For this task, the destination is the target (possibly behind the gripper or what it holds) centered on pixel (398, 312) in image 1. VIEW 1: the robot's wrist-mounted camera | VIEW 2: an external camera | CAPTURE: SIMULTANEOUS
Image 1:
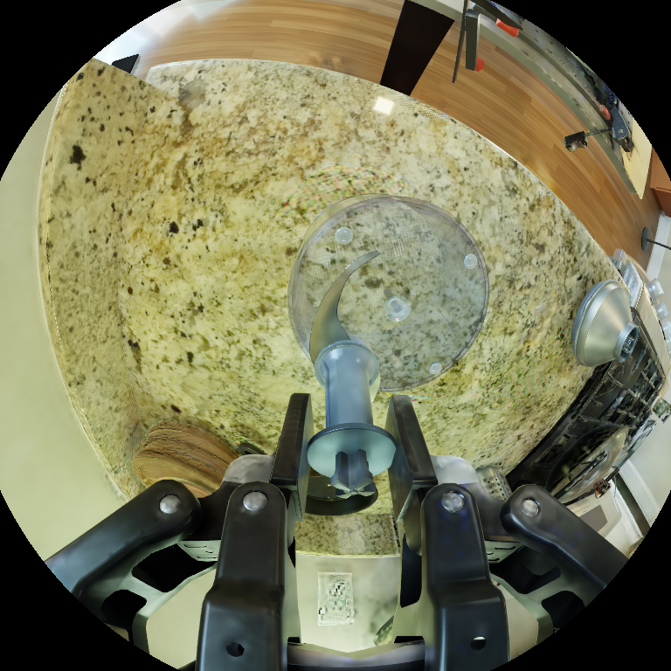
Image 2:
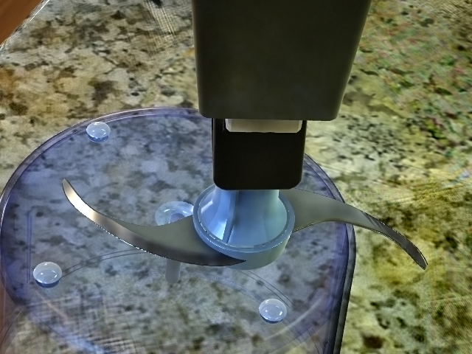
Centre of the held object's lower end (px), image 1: (346, 359)
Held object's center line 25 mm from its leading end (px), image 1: (348, 392)
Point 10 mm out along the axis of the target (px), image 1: (403, 319)
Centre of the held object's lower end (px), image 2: (240, 236)
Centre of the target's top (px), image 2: (181, 211)
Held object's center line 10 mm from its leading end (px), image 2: (244, 212)
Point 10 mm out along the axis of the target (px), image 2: (183, 189)
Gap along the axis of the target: 19.2 mm
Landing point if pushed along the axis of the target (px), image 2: (233, 281)
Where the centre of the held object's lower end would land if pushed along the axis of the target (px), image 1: (344, 340)
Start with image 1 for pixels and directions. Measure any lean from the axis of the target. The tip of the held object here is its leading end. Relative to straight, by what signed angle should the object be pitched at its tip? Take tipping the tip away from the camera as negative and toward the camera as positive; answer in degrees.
+2°
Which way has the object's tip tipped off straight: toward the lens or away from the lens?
Away from the lens, by 2°.
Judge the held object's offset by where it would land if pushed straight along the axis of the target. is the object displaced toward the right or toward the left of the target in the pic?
toward the left
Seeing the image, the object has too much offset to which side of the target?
The left
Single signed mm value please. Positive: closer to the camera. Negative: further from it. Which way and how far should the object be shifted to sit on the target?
5.9
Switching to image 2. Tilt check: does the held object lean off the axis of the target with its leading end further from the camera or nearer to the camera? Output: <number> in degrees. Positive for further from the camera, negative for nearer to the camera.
1
